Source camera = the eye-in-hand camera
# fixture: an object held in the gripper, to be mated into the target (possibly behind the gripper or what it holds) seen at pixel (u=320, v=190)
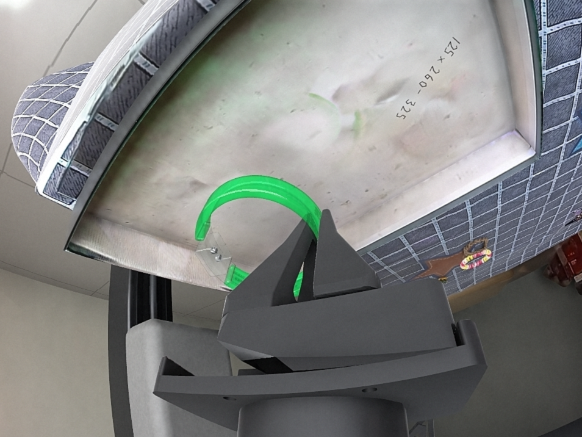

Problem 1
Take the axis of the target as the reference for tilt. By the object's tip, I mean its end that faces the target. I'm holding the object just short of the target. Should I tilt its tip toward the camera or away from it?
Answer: Toward the camera.

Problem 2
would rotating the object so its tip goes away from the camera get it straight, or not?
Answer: no

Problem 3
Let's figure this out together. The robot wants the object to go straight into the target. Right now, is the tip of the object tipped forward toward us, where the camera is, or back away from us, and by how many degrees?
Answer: Back away from us, 24 degrees.

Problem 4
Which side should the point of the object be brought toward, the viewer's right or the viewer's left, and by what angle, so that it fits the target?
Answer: The viewer's left, 11°

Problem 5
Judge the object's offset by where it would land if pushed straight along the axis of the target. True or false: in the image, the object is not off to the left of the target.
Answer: False

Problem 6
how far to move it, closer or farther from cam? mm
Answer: closer, 7 mm

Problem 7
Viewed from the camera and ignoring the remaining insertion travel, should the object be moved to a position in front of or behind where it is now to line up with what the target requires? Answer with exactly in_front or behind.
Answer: in_front

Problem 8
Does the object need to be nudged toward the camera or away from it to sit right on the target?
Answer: Toward it
